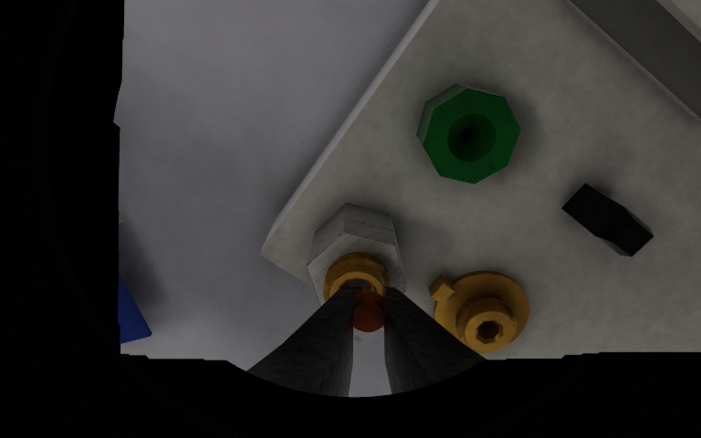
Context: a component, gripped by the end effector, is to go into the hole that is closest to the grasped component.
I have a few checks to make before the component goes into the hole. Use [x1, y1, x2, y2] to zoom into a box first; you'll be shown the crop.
[310, 260, 420, 370]
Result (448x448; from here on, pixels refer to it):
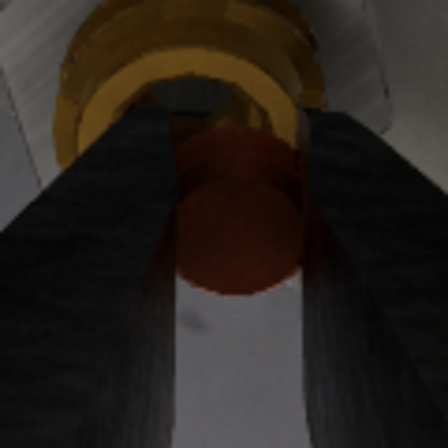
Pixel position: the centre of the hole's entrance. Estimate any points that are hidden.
(191, 150)
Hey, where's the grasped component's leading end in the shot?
(234, 186)
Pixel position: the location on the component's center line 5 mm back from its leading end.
(236, 222)
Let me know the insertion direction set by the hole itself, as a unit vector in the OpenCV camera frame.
[0.02, -0.37, 0.93]
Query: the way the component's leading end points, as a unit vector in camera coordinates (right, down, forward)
[0.01, -0.35, 0.94]
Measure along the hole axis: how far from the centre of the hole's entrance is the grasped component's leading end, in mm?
14.5 mm
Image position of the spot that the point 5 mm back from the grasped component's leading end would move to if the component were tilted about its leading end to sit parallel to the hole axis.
(235, 223)
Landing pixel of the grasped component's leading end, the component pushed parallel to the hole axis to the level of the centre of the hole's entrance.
(231, 91)
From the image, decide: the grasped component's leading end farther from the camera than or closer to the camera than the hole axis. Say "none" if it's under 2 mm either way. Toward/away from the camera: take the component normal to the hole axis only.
closer
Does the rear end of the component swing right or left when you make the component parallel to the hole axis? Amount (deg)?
0.5 degrees left
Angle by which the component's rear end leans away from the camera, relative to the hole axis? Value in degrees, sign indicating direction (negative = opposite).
-1.1
